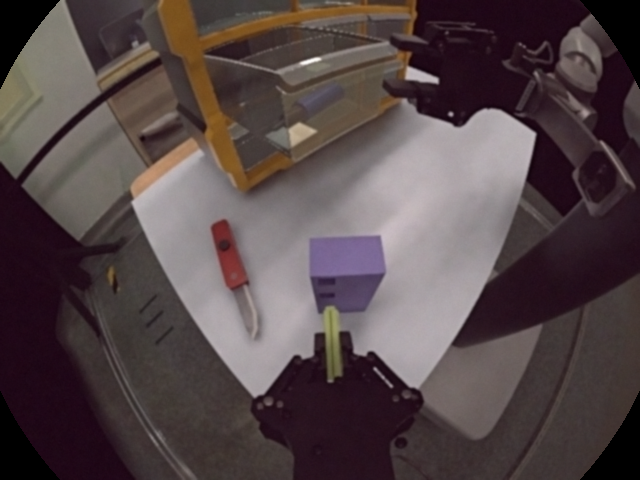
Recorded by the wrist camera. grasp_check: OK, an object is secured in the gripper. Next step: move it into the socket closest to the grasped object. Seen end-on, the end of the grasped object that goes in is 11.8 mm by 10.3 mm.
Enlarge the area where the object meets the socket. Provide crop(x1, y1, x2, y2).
crop(290, 270, 390, 370)
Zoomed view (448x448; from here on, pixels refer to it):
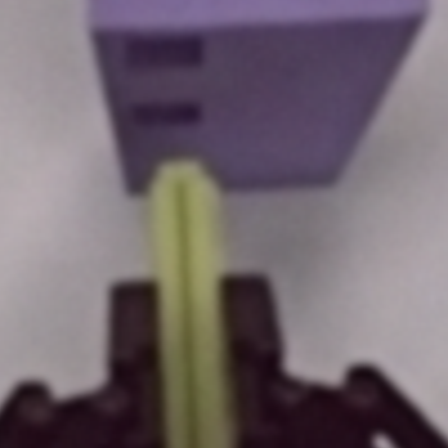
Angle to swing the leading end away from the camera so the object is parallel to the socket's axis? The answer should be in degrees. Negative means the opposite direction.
1
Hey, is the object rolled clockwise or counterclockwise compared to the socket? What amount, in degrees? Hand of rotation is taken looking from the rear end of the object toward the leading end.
Unclear from this view: somewhere between 11° clockwise and 20° counterclockwise. I'd look again from closer, or from another side.
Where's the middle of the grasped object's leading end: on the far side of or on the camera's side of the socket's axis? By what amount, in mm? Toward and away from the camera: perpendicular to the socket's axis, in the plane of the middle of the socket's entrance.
Unclear from this view: somewhere between 11.0 mm to the camera's side and 1.0 mm to the far side. A closer look or another angle would help.
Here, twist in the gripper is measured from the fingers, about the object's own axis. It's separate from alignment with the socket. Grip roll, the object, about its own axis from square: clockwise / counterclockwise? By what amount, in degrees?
Can't tell exactly from this view: probably between 7° clockwise and 24° counterclockwise. A closer look or another angle would help.
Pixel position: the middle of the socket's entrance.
[165, 114]
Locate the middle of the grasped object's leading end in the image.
[182, 167]
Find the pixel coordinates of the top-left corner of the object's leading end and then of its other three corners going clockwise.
[157, 163], [199, 160], [207, 171], [167, 175]
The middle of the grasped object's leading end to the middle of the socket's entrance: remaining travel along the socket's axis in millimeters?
10.0 mm
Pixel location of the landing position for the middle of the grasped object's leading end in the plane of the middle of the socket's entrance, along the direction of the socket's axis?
[180, 112]
